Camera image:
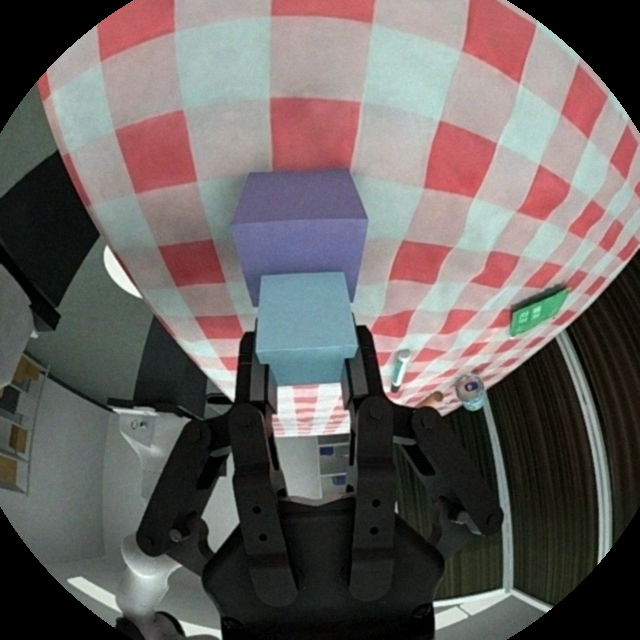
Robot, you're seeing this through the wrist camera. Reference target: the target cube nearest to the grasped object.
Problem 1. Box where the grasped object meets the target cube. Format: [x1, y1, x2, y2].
[130, 150, 400, 420]
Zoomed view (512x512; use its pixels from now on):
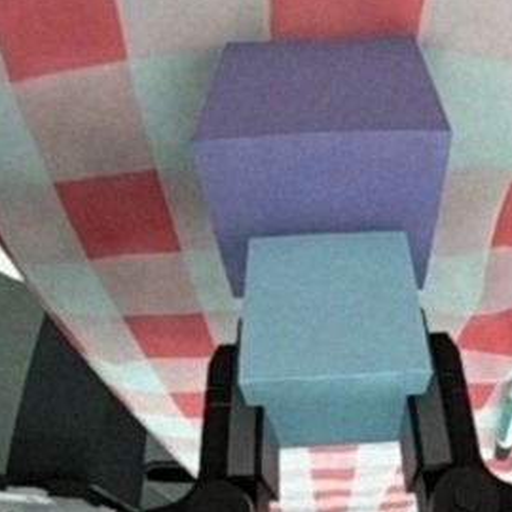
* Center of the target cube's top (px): [325, 227]
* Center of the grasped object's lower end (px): [329, 283]
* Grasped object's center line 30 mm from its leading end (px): [336, 392]
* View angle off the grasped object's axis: 50.7 deg
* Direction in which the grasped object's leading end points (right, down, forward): [-0.08, -0.82, 0.56]
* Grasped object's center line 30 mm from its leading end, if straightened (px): [334, 393]
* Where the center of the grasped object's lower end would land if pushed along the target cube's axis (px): [329, 277]
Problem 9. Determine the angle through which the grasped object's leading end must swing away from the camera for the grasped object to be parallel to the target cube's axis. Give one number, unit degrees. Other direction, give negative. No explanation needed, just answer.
-0.8
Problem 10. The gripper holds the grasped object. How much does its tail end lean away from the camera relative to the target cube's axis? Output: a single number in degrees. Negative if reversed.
-0.8
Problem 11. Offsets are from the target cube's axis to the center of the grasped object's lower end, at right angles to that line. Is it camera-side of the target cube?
No.
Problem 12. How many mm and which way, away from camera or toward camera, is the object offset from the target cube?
17.6 mm away from the camera.
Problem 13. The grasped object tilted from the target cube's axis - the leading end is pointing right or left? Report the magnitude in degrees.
Left, 0.6 deg
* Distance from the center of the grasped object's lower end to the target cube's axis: 17.6 mm
